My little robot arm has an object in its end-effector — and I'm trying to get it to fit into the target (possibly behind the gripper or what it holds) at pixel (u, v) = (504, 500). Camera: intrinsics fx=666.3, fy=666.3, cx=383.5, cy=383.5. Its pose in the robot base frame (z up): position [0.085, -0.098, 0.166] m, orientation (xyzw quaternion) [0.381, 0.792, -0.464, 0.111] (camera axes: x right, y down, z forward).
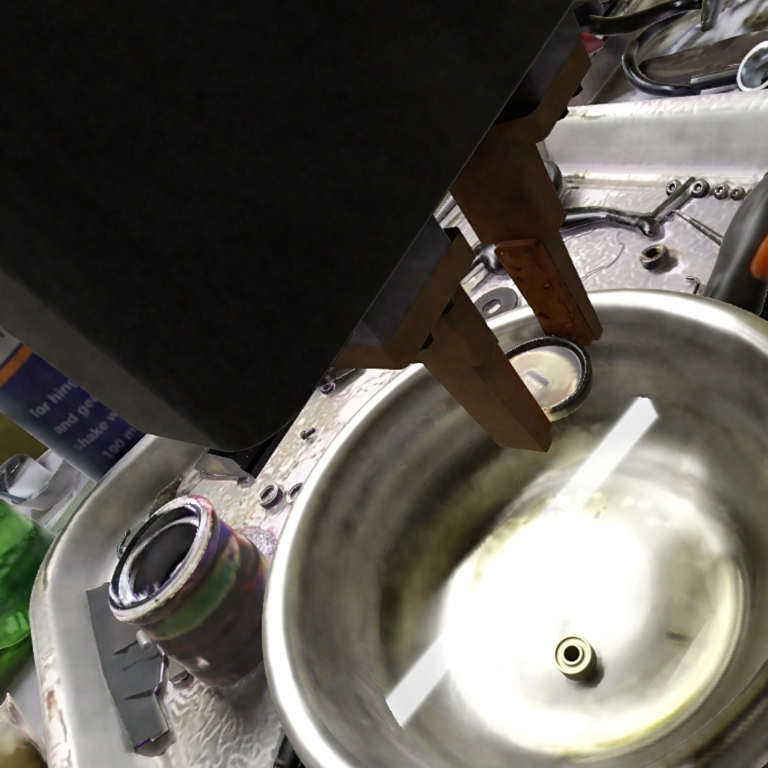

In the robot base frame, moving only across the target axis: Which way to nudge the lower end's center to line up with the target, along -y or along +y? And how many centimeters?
+y, 1.4 cm
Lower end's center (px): [538, 385]
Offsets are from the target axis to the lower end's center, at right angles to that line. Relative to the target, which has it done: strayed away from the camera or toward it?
away
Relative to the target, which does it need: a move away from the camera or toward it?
toward
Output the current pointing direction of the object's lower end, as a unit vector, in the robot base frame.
[0.02, -0.14, -0.99]
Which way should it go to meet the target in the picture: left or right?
Left
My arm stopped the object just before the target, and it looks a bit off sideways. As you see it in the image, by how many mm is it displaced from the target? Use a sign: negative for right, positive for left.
-23 mm
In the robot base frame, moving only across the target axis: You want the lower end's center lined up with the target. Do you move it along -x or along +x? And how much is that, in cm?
+x, 2.9 cm
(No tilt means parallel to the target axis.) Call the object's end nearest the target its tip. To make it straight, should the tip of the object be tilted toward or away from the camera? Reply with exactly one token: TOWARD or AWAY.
TOWARD
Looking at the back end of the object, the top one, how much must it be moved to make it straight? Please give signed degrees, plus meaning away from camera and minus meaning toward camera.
+7°
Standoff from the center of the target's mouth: 0.3 cm
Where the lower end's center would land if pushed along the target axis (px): [543, 394]
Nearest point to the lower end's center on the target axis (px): [498, 491]
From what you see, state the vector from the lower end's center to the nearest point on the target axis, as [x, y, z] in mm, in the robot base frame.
[29.4, 13.8, 0.0]
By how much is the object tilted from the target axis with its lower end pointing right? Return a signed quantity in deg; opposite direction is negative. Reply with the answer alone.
-4
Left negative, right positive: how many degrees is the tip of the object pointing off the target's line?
-4°
